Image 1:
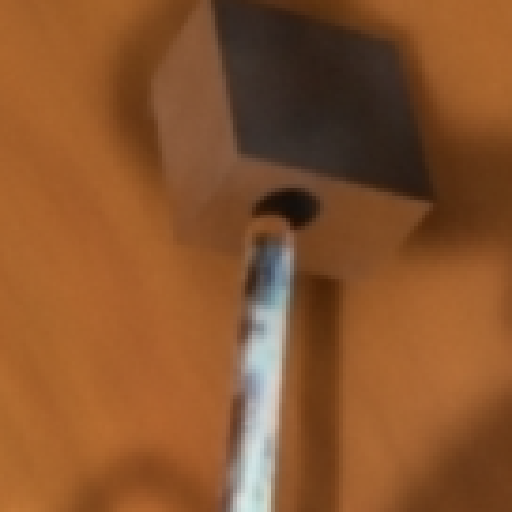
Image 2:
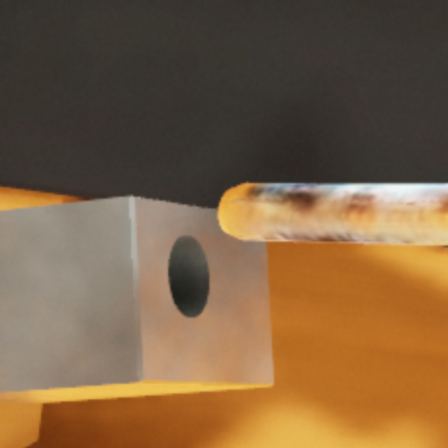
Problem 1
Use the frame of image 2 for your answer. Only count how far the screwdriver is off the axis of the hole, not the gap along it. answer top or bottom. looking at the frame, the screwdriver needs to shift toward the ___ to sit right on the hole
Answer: bottom

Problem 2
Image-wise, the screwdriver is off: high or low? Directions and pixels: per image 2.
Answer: High

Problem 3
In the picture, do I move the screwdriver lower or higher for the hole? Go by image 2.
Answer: Move it lower in the picture.

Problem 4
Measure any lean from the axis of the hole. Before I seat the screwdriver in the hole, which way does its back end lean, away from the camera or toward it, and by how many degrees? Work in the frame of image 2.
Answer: Toward the camera, by 8 degrees.

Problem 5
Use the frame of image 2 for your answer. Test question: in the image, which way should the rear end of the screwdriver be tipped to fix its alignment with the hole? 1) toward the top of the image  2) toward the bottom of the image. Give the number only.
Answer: 1

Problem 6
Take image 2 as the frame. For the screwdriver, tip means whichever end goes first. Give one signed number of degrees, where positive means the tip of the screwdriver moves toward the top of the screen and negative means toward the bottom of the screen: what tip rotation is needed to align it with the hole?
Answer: -7

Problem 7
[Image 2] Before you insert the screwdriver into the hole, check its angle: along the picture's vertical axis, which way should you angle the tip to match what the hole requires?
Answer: Down

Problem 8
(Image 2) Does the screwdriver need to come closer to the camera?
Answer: No.

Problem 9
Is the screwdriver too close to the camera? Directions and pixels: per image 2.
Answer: Yes.
